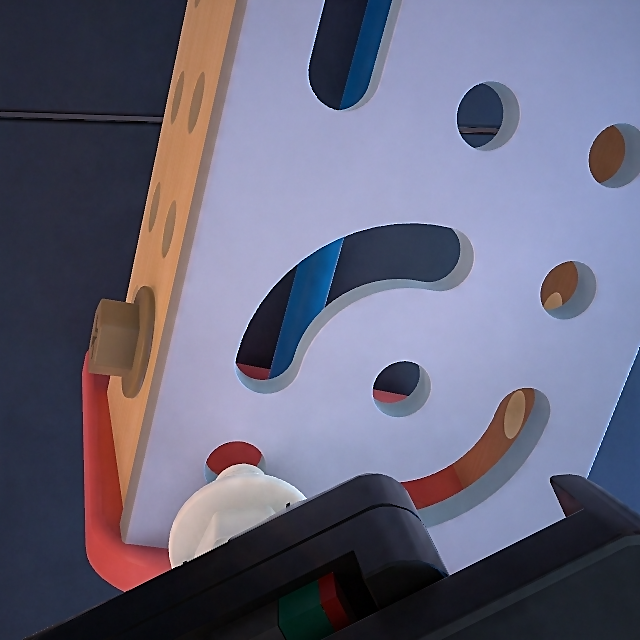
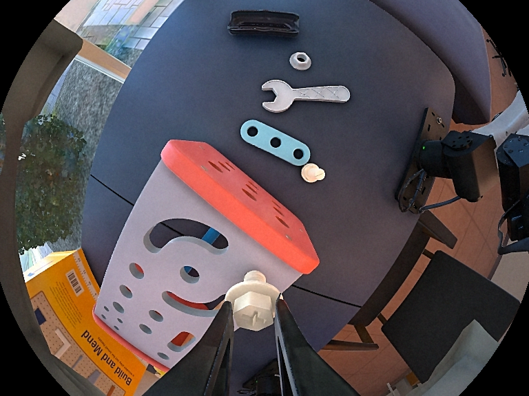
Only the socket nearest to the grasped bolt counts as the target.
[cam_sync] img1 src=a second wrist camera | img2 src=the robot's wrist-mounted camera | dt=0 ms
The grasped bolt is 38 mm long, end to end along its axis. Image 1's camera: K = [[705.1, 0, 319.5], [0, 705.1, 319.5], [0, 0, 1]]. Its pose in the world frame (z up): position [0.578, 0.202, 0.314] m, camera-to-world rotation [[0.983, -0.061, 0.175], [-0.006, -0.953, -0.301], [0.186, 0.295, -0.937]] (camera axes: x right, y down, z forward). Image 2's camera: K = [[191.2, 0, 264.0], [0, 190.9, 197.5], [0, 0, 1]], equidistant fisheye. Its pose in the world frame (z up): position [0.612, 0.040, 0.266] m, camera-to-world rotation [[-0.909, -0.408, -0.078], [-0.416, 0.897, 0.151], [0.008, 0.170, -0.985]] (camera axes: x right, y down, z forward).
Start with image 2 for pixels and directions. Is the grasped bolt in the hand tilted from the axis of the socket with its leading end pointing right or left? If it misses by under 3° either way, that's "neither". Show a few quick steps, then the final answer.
Leading end at (254, 277)
30 mm back along its center line: (253, 308)
If it were straight, that would be at (252, 306)
The difference has a component of 1.0 px right
At about 1.85 px/mm, that's 1.0 / 1.85 = 0.5 mm
Its back end leans asin(0.5 / 30) = 1° that way, so its leading end points left
So: neither

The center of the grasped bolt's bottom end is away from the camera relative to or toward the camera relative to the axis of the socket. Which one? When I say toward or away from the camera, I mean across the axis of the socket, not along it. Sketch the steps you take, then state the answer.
Image 2: leading end at (254, 277), socket at (254, 280)
Image 1: leading end at (241, 484), socket at (235, 469)
Let g be the gap along the axis, d the offset away from image 2's camera, and s the offset to the right in image 2
s ≈ 0.0 mm
In image 2 it looks -1.9 mm out along the axis: 0.57 g + 0.82 d = -1.9
In image 1 it looks 4.1 mm out along the axis: 0.49 g - 0.84 d + 0.22 s = 4.1
Solving: g = 2.0 mm, d = -3.7 mm
So: toward

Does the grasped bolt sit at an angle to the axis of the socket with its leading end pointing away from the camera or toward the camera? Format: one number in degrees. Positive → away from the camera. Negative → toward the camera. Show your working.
If it were straight, the grasped bolt would be seen about 34° from end-on
It's seen about 37° from end-on
Its back end leans 37 - 34 = 3° away from the camera, so its leading end points toward the camera
So: -3

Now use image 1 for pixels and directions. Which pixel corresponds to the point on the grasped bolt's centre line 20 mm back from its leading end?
(245, 527)

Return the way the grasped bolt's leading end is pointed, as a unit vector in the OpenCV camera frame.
[-0.15, -0.25, 0.96]

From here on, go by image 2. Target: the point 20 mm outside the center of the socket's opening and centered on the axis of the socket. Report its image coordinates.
(252, 298)

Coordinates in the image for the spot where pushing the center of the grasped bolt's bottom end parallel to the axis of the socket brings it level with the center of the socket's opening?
(254, 275)

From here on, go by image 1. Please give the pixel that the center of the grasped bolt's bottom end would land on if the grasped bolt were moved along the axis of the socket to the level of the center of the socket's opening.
(241, 480)

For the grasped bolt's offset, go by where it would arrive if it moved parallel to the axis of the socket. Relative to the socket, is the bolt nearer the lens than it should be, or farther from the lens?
Farther

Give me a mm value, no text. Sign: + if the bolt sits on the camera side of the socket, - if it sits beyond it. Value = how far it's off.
-3.6

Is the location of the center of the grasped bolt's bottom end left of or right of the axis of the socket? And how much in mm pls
right, 0.9 mm
